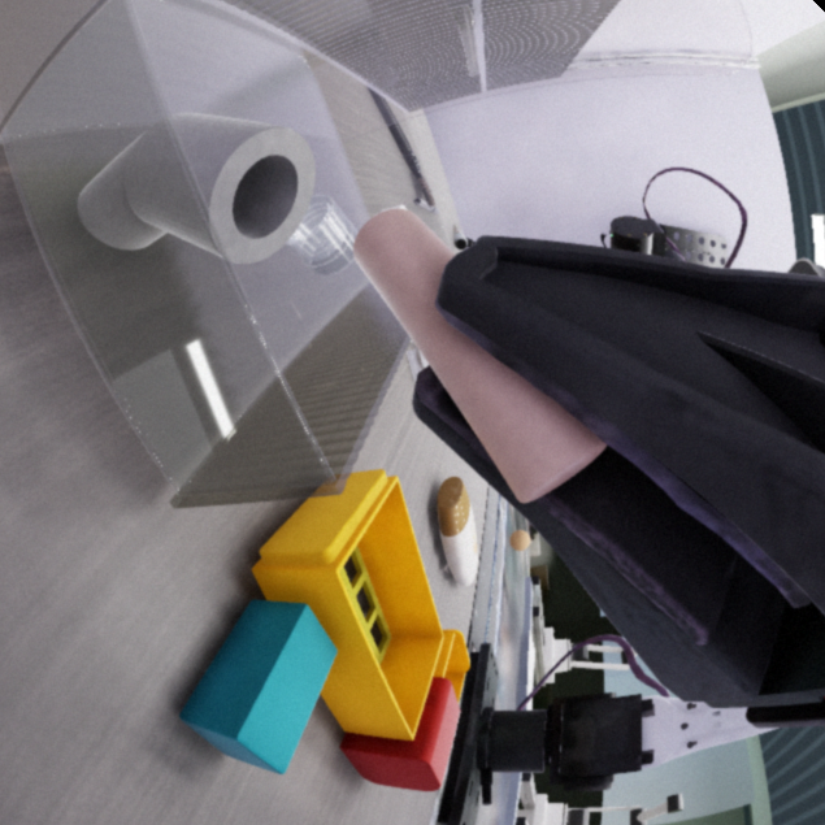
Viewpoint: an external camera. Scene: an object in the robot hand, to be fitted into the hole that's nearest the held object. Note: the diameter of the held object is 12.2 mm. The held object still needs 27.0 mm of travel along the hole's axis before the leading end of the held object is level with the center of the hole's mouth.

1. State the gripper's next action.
Tilt the object's rear end 17.4 degrees toward the top of the picture and 24.6 degrees to the far side, pivoting on its leading end. Then guide it straight in.
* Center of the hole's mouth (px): (267, 197)
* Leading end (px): (388, 241)
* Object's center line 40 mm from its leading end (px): (546, 445)
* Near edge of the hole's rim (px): (237, 187)
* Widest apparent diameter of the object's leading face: 76 px
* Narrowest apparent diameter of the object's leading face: 55 px
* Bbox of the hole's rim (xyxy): [232, 155, 297, 238]
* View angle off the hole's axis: 48.3 degrees
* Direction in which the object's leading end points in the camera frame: [-0.46, -0.80, 0.39]
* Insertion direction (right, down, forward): [-0.83, -0.52, 0.18]
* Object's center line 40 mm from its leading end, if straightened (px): (619, 366)
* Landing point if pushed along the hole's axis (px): (268, 194)
